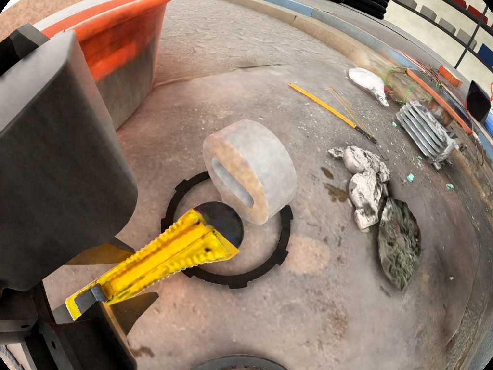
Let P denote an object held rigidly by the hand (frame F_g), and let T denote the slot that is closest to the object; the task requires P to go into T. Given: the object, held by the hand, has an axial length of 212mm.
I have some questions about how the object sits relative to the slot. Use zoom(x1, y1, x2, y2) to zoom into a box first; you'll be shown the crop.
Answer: zoom(70, 90, 280, 300)
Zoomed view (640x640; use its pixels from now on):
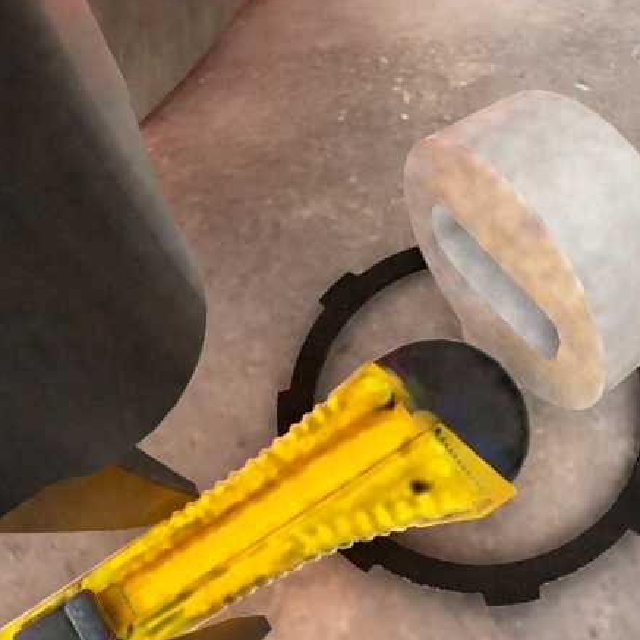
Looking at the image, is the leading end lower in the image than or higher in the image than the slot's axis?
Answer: lower
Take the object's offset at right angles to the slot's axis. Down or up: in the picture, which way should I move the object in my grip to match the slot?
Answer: up
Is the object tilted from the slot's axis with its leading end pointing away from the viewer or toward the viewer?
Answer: toward
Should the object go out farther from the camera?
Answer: No
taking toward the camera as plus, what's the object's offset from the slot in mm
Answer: -13.7 mm
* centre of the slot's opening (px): [491, 283]
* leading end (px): [511, 379]
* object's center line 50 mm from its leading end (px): [332, 498]
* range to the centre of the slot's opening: 13.7 cm
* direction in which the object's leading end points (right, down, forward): [0.79, -0.51, 0.33]
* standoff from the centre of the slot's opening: 4.5 mm
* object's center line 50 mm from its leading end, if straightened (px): [337, 507]
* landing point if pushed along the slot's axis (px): [525, 368]
